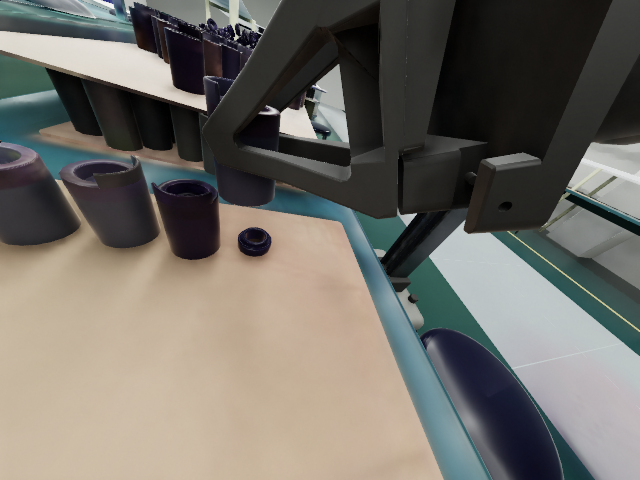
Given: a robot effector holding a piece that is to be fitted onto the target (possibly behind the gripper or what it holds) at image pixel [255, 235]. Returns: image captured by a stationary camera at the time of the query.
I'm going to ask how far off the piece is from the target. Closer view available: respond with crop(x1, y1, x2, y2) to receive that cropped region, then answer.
crop(160, 120, 370, 330)
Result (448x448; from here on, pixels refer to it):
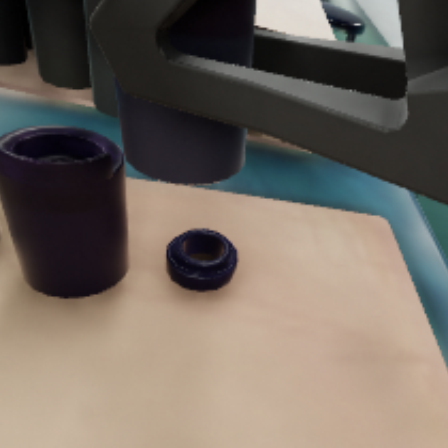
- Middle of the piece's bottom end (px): (187, 156)
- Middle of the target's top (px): (204, 246)
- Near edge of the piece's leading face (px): (182, 186)
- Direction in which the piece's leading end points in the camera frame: [-0.22, 0.74, 0.63]
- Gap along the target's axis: 41.0 mm
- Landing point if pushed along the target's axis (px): (180, 261)
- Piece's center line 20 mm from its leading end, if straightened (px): (191, 83)

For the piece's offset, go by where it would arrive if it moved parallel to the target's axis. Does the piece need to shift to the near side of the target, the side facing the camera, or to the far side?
far

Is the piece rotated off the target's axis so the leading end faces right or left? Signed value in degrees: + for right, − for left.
4

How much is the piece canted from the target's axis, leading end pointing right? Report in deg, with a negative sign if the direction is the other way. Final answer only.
4
